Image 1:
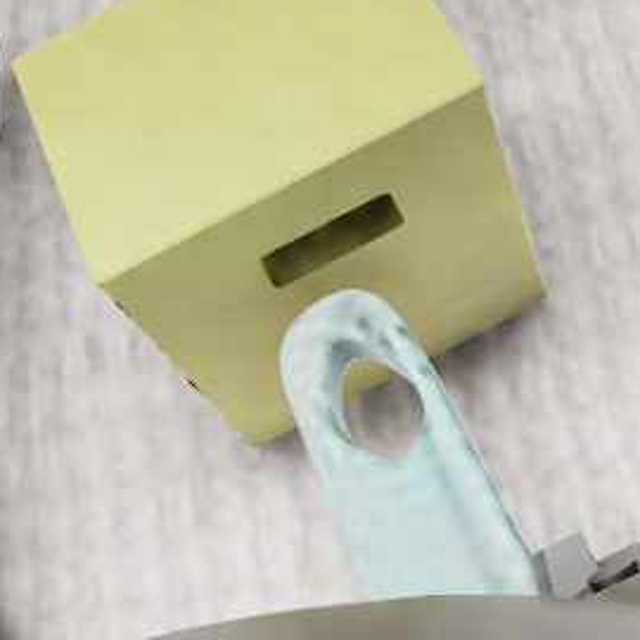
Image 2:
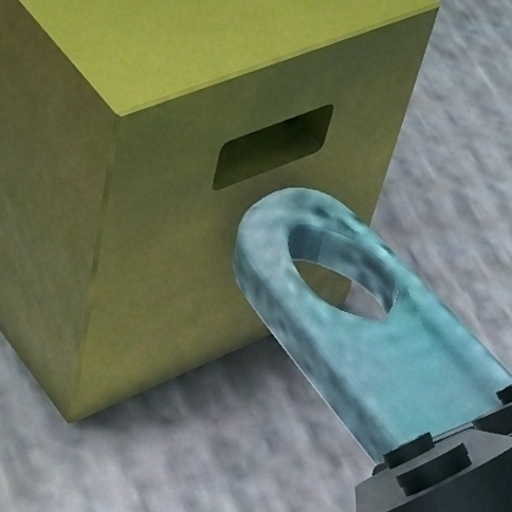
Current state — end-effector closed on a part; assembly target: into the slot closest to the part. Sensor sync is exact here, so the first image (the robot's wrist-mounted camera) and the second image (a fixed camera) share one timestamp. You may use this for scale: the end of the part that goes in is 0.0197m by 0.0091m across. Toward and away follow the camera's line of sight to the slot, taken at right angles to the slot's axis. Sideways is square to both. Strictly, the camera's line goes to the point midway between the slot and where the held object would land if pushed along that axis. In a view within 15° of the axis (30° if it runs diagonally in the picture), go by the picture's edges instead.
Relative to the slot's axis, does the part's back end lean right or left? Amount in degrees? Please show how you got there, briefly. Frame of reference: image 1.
Leading end at (328, 309)
30 mm back along its center line: (413, 492)
If it were straight, that would be at (416, 491)
The difference has a component of 3.1 px left
At about 7.67 px/mm, that's 3.1 / 7.67 = 0.4 mm
Its back end leans asin(0.4 / 30) = 1° that way, so its leading end points right
Final answer: left, 1°
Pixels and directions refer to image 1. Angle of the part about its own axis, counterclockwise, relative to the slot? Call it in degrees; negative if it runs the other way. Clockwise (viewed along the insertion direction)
3
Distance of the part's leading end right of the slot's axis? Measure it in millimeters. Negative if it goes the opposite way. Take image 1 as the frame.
-4.6
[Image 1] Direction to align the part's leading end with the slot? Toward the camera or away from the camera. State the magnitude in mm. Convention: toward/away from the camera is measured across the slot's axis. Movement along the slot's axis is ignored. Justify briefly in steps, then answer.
Image 1: leading end at (328, 309), slot at (331, 241)
Image 2: leading end at (265, 211), slot at (273, 147)
Let g be the gap along the axis, d the offset away from image 1's camera, and s the offset to the right in image 1
s ≈ -4.6 mm
In image 1 it looks 8.2 mm out along the axis: 0.86 g + 0.51 d + 0.01 s = 8.2
In image 2 it looks -7.2 mm across the axis (right is positive): -0.64 d + 0.77 s = -7.2
Solving: g = 6.2 mm, d = 5.7 mm
Final answer: toward, 5.7 mm
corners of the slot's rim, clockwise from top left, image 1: (255, 260), (390, 189), (405, 223), (276, 290)
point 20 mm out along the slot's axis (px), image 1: (390, 358)
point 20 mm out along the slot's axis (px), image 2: (356, 237)
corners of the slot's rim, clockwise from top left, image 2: (221, 143), (335, 101), (322, 150), (210, 193)
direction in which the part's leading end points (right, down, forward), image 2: [-0.58, -0.66, 0.49]
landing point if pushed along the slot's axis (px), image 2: (240, 183)
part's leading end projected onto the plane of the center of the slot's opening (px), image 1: (311, 274)
